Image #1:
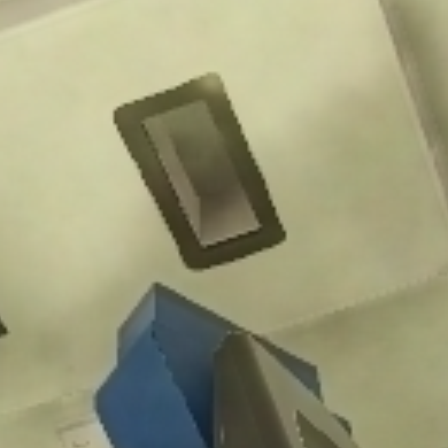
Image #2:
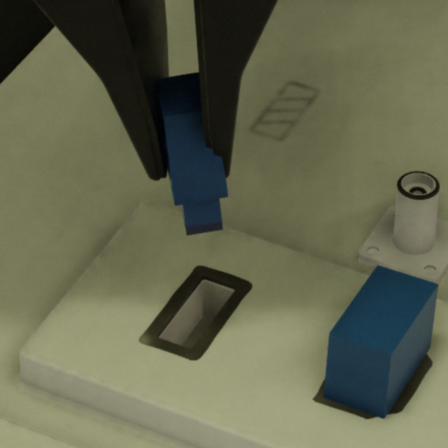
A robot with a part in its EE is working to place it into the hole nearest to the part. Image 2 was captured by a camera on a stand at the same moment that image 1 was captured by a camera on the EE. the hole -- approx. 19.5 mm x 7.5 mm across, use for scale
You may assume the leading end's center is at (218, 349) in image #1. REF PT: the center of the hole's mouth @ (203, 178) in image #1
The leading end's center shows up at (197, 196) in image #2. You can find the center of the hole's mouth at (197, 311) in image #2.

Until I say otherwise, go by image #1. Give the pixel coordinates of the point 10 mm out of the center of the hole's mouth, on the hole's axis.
(208, 232)
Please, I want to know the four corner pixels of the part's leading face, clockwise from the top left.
(154, 280), (317, 367), (278, 414), (117, 330)
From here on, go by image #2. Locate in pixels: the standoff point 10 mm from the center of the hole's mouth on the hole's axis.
(197, 272)
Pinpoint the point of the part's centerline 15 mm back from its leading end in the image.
(189, 137)
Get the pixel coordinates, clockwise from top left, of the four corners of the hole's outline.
(203, 274), (238, 286), (191, 349), (155, 336)
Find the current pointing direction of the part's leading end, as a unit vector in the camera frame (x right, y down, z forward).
[0.05, 0.66, 0.75]
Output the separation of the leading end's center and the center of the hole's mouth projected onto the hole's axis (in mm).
28.9
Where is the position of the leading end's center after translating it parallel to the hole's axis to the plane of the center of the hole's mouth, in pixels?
(197, 312)
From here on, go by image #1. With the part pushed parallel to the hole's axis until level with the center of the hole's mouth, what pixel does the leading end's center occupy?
(201, 176)
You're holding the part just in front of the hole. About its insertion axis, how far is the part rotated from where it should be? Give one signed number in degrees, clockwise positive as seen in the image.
-36°
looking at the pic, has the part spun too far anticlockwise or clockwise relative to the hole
anticlockwise
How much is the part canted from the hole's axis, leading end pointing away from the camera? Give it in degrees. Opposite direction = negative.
8
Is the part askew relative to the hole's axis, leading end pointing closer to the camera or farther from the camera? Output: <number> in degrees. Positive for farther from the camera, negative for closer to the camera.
8
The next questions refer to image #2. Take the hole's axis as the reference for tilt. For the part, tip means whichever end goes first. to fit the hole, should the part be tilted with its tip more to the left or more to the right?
left
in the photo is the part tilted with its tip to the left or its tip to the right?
right
